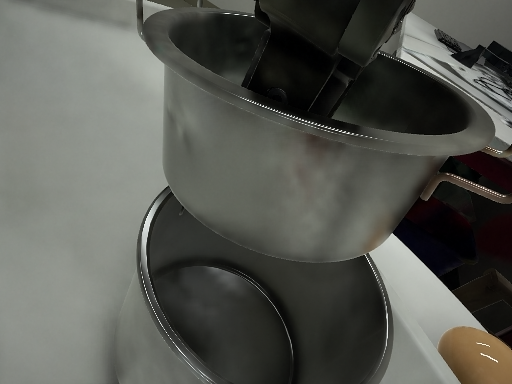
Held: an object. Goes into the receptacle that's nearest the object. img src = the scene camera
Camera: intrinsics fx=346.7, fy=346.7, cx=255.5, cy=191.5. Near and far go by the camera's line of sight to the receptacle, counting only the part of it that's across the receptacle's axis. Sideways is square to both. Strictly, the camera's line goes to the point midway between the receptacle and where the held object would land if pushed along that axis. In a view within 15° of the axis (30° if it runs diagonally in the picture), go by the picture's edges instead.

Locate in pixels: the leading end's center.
(279, 179)
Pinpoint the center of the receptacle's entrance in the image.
(278, 261)
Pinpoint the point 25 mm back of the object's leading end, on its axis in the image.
(300, 119)
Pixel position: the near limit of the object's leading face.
(224, 242)
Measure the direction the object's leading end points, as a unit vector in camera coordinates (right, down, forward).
[-0.23, 0.78, 0.57]
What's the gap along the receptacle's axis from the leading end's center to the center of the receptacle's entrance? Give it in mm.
15.8 mm
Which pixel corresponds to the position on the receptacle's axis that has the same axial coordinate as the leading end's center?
(300, 234)
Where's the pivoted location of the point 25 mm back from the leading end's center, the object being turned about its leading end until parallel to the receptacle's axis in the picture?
(314, 127)
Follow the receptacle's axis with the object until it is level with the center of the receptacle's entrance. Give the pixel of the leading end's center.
(261, 207)
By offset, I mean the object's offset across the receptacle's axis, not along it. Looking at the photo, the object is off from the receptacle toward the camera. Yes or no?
No
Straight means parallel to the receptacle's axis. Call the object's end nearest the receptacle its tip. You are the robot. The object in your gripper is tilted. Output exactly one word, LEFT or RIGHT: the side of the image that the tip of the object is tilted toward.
RIGHT
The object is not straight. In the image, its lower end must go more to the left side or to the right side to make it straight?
left
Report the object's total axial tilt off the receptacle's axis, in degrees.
13°
